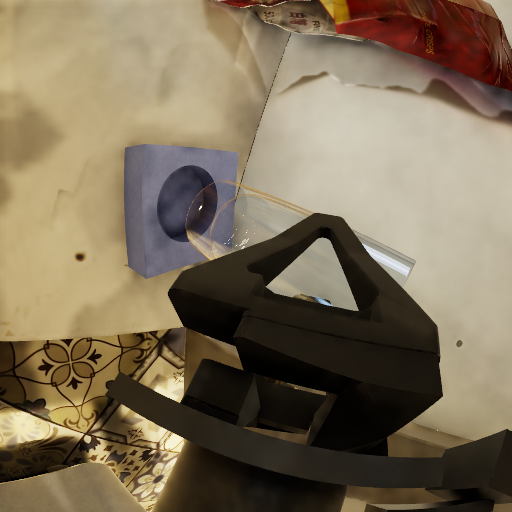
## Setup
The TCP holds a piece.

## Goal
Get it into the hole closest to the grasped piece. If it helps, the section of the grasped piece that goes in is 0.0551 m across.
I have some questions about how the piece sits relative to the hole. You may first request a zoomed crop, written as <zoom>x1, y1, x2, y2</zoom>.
<zoom>130, 80, 440, 390</zoom>
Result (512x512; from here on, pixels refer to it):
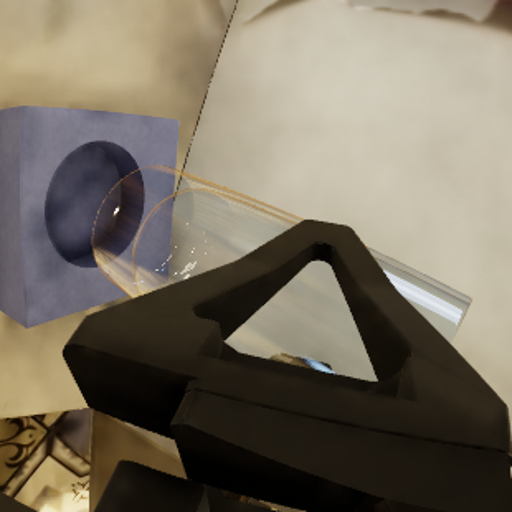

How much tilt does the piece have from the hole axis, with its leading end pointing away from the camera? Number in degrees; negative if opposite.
3

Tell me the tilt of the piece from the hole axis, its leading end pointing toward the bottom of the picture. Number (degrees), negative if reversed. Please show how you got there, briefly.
Leading end at (144, 225)
50 mm back along its center line: (231, 275)
If it were straight, that would be at (243, 249)
The difference has a component of 27.7 px toward the bottom of the picture
At about 2.8 px/mm, that's 27.7 / 2.8 = 9.9 mm
Its rear end leans asin(9.9 / 50) = 11° that way, so its leading end points toward the top of the picture
Answer: -11

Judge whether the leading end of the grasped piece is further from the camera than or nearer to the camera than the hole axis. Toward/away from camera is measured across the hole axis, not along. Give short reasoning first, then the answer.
Leading end at (144, 225), hole at (99, 205)
Gap along the axis ≈ 21.3 mm
Pushed straight in, it lands at (111, 218)
Its miss has a component of 15.1 px further from the camera
Scale that way ≈ 1.64 px/mm
Offset = 15.1 / 1.64 = 9.2 mm
Answer: further
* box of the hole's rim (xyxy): [44, 140, 144, 268]
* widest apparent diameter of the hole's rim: 129 px
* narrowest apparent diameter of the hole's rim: 98 px
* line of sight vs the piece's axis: 45 degrees
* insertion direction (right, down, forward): [-0.80, -0.26, 0.54]
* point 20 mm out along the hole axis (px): (129, 211)
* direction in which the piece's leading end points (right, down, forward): [-0.71, -0.45, 0.55]
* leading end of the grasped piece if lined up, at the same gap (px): (131, 211)
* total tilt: 12 degrees
